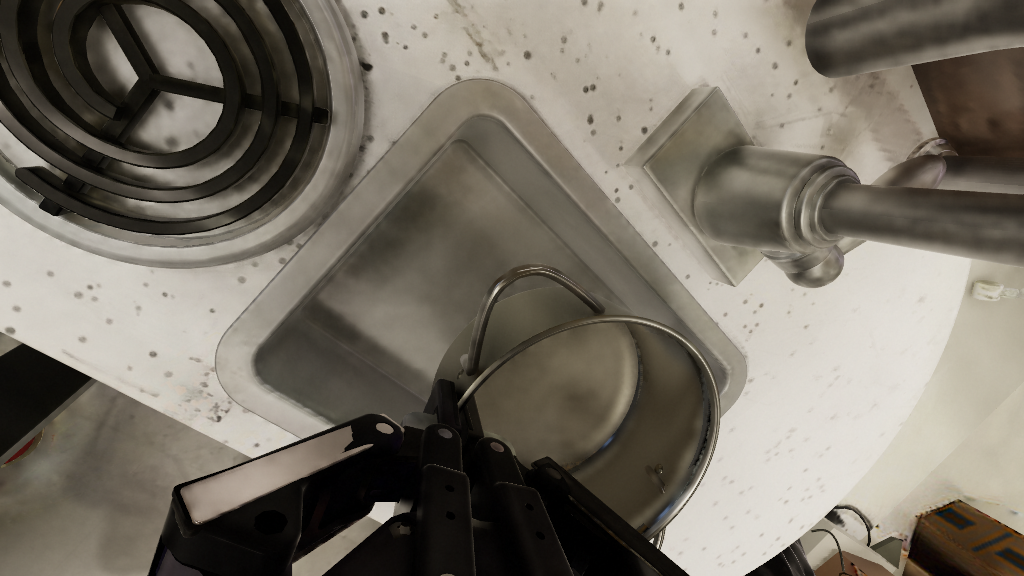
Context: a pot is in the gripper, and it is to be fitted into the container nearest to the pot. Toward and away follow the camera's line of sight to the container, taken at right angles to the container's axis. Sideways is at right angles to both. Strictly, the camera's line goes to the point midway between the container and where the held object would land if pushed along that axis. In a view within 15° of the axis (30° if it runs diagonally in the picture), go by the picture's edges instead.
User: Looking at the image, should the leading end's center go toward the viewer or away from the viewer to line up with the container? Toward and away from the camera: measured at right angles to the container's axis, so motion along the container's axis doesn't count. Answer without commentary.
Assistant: Toward
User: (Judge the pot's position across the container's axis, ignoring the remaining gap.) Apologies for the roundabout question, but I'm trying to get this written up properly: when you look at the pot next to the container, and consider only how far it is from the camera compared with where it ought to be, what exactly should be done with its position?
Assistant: Move it closer to the camera
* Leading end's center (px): [538, 386]
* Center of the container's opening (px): [532, 375]
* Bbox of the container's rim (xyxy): [239, 101, 735, 558]
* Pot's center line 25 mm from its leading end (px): [555, 412]
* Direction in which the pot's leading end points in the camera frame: [-0.28, -0.31, 0.91]
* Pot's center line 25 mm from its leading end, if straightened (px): [555, 412]
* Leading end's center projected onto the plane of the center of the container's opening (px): [537, 385]
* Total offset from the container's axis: 7.0 mm
